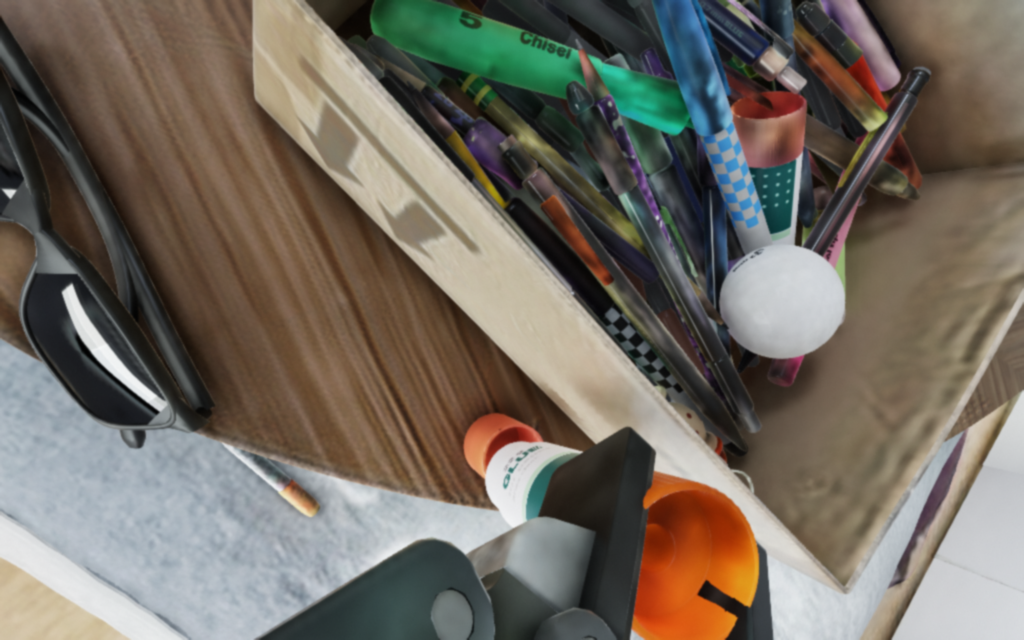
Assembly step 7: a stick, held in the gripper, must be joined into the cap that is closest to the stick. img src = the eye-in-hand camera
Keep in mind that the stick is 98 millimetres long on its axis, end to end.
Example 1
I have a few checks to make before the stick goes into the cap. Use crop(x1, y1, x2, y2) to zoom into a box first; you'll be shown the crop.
crop(370, 320, 600, 550)
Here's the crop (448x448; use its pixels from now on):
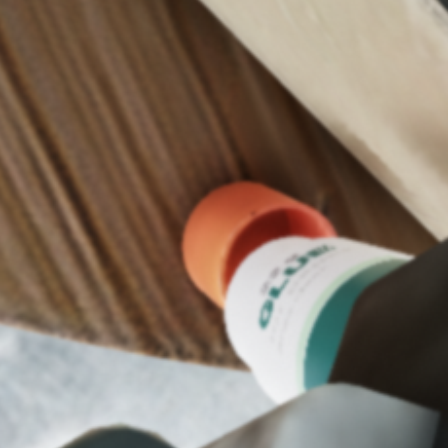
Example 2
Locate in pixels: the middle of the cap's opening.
(282, 269)
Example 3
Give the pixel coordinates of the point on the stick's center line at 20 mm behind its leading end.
(331, 328)
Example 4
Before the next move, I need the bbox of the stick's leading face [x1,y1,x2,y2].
[224, 237, 360, 381]
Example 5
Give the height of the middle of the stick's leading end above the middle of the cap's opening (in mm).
32.1 mm
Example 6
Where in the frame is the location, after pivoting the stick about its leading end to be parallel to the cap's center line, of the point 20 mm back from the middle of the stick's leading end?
(346, 346)
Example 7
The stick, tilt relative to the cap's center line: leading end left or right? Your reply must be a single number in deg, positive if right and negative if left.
7
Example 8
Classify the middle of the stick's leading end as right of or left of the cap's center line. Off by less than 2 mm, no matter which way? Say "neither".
Left
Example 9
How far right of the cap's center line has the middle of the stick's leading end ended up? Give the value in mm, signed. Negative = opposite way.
-11.3
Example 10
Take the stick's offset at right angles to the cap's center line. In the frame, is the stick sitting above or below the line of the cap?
Above
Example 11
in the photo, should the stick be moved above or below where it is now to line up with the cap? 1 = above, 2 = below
2
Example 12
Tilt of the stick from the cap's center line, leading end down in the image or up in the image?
Down
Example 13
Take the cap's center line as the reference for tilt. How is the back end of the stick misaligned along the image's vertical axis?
Tilted up
